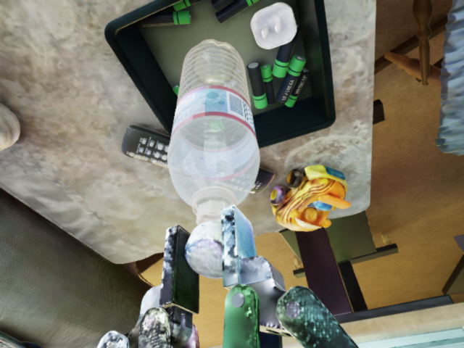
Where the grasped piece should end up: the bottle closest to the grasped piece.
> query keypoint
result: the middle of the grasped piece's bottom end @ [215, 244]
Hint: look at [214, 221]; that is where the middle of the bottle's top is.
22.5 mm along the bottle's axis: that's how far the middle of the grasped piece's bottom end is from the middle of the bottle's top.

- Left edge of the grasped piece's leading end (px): [189, 241]
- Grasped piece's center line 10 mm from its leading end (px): [211, 256]
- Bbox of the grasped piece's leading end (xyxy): [190, 220, 242, 265]
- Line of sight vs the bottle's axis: 56°
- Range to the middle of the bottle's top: 17.1 cm
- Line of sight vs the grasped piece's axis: 38°
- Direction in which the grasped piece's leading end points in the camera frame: [0.16, -0.37, 0.91]
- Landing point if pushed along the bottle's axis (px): [215, 207]
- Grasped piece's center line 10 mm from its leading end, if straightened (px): [216, 263]

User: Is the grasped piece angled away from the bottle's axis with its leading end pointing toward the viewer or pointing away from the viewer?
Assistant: Away

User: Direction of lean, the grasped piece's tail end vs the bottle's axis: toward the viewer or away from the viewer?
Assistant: Toward

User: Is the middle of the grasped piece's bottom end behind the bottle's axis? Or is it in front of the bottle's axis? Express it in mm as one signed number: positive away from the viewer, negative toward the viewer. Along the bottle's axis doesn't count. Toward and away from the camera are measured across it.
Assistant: -13.4

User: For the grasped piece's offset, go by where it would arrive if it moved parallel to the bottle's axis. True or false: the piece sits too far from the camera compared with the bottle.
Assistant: False
